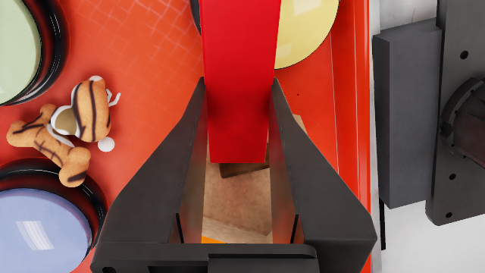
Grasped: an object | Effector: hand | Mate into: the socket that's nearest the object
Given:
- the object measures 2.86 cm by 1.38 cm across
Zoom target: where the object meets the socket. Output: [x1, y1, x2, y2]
[120, 0, 360, 240]
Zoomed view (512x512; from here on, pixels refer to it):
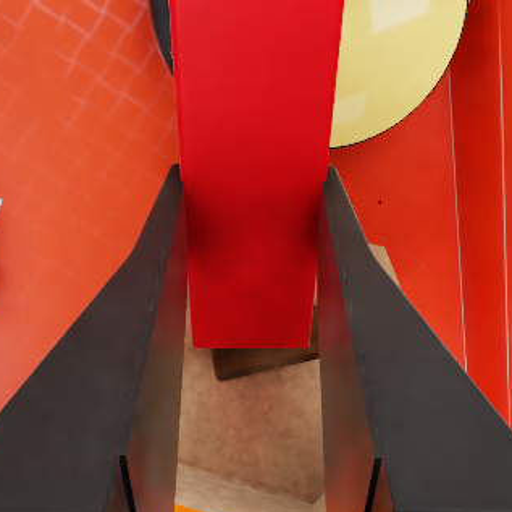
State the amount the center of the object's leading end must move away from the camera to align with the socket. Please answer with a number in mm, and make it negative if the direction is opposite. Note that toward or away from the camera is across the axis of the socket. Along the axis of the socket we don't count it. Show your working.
Leading end at [250, 329], socket at [269, 342]
Gap along the axis ≈ 5.6 mm
Pushed straight in, it lands at [252, 340]
Its miss has a component of 4.1 px further from the camera
Scale that way ≈ 3.4 px/mm
Offset = 4.1 / 3.4 = 1.2 mm
So: -1.2
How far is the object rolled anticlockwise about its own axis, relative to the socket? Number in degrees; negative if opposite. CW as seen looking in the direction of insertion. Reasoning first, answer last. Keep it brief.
Across its leading end, its midline runs from [192, 329] to [307, 329]
Matched to the socket, that would run from [193, 337] to [306, 320]
So it's rolled about 11° clockwise
So: -11
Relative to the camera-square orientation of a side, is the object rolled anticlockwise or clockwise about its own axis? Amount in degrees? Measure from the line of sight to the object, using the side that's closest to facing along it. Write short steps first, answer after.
Across its leading end, its midline runs from [192, 329] to [307, 329]
Square to the camera, that would run from [193, 328] to [308, 330]
So it's rolled about 1° anticlockwise
So: Anticlockwise, 1 degree
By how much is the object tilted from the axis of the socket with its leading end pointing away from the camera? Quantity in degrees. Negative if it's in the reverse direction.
-9
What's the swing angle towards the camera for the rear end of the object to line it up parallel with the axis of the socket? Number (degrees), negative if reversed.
+9
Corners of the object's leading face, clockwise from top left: [194, 308], [306, 308], [309, 350], [191, 351]
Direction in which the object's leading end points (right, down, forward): [-0.02, 0.69, 0.72]
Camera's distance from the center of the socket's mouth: 19.6 cm
